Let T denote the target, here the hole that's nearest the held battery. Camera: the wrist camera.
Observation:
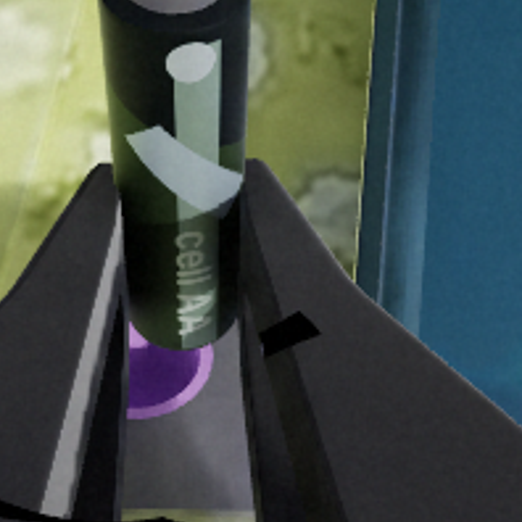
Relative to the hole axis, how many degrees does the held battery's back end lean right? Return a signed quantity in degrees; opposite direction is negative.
2
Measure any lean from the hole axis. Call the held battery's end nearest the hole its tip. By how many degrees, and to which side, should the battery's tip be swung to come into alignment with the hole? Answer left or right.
2 degrees, right
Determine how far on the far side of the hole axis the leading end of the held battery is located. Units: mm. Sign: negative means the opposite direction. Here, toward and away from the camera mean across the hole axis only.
-6.1
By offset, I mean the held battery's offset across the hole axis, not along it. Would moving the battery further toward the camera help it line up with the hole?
No
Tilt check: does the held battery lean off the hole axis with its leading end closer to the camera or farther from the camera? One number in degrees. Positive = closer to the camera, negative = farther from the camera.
-4
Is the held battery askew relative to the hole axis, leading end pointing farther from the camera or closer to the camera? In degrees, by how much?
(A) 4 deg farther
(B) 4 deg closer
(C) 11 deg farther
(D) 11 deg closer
A
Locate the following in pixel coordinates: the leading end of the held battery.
(183, 312)
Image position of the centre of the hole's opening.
(140, 358)
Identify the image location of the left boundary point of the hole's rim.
(79, 364)
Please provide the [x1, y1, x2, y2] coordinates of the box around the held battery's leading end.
[131, 271, 234, 355]
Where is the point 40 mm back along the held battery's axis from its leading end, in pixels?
(176, 67)
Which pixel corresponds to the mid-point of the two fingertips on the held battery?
(181, 202)
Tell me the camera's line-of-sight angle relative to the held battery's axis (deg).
36 deg
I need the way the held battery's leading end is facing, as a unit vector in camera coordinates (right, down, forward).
[-0.04, 0.66, 0.75]
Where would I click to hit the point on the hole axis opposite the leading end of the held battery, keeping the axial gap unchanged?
(130, 280)
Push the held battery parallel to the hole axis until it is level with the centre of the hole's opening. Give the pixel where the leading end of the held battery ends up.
(188, 389)
